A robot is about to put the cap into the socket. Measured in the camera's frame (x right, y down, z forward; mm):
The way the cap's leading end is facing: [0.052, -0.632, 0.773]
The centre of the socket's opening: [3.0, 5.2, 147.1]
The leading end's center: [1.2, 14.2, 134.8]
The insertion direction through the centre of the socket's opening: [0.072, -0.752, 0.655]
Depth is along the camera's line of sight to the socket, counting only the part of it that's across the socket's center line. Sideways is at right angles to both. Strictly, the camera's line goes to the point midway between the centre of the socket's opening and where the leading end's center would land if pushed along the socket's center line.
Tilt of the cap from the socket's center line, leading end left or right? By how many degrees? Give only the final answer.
1° left
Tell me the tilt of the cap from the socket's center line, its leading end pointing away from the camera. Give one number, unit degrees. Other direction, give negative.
10
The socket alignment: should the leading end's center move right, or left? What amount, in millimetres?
0.8 mm right
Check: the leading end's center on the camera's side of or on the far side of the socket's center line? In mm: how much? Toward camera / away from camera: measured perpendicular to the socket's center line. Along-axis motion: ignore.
3.2 mm to the camera's side
